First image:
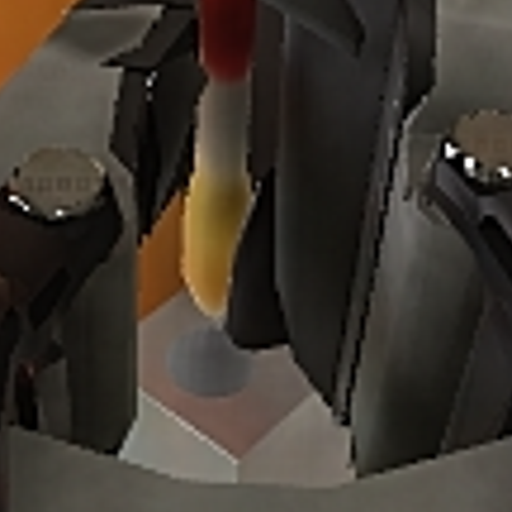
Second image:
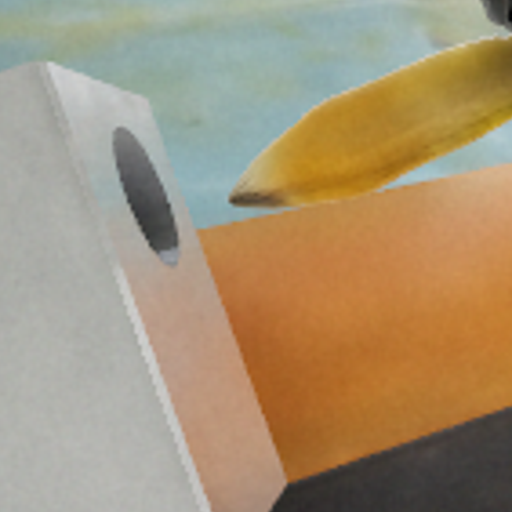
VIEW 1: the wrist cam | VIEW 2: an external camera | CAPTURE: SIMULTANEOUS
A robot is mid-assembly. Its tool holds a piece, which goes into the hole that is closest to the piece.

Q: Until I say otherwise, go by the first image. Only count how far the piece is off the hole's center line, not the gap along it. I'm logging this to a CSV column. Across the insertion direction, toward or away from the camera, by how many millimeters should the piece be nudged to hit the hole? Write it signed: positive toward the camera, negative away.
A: 3.4

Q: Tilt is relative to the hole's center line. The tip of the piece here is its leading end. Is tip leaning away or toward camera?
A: away

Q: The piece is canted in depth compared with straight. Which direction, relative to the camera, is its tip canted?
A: Away from the camera
